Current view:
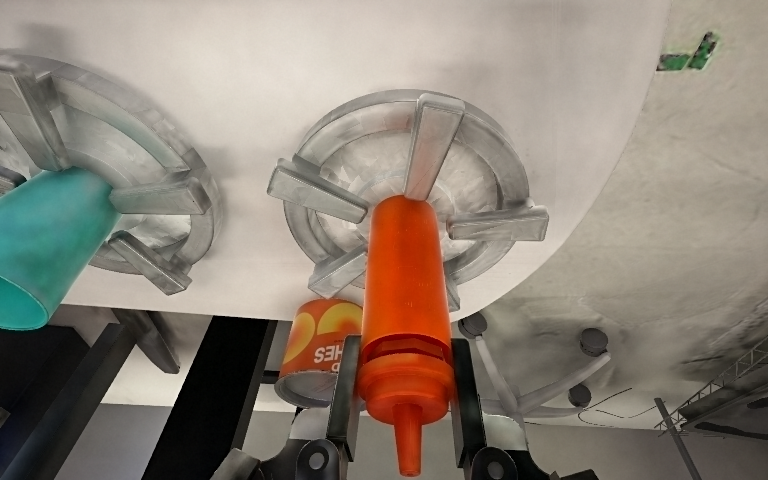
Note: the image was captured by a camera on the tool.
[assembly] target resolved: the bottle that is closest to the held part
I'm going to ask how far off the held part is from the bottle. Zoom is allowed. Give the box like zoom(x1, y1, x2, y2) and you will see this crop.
zoom(230, 230, 470, 470)
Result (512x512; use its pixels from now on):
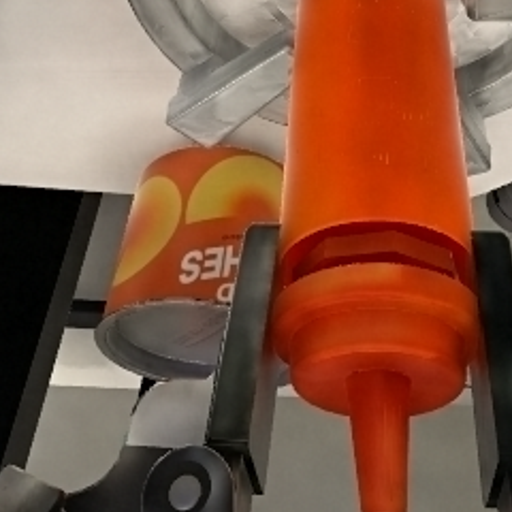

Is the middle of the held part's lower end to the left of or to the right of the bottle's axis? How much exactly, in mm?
left, 0.1 mm

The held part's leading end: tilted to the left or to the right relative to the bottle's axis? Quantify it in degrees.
0°

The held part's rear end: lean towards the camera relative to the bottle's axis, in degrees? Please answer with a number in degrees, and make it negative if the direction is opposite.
-1
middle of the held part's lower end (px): x=376, y=313
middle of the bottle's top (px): x=377, y=295
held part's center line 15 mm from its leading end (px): x=376, y=407
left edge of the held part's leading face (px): x=273, y=311
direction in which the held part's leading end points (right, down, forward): [0.04, -0.69, 0.72]
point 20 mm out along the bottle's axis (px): x=377, y=418
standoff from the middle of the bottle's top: 3.1 mm
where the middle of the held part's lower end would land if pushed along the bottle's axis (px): x=376, y=296
